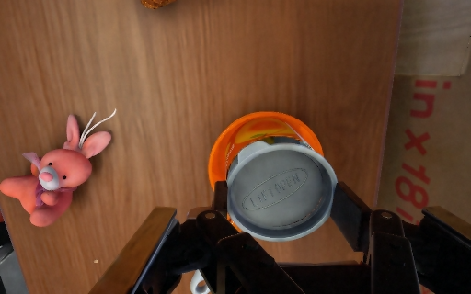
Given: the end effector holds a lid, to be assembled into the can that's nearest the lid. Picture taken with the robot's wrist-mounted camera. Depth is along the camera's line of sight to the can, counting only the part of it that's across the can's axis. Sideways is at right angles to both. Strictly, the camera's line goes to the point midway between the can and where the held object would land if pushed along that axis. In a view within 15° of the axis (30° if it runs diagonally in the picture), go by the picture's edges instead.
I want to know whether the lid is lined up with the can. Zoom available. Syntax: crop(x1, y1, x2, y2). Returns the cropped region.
crop(190, 90, 360, 260)
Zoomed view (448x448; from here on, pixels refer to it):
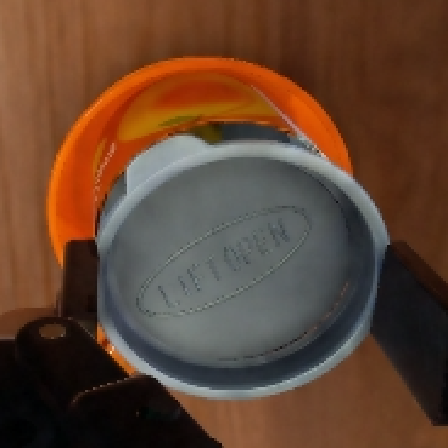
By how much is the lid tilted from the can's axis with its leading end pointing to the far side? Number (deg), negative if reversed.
-4
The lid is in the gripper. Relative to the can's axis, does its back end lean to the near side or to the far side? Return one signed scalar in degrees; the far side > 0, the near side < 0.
+4
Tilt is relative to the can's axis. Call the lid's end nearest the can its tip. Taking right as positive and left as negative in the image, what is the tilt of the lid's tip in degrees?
3°
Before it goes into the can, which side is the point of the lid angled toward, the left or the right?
It's angled toward the right.
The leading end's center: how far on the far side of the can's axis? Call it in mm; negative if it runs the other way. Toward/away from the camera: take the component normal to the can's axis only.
-0.4
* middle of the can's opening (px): [223, 240]
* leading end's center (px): [232, 260]
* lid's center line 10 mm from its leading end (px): [240, 284]
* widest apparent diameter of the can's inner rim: 251 px
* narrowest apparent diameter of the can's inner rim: 223 px
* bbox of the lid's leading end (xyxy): [102, 140, 363, 365]
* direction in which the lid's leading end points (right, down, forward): [-0.03, -0.38, 0.92]
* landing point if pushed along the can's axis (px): [223, 238]
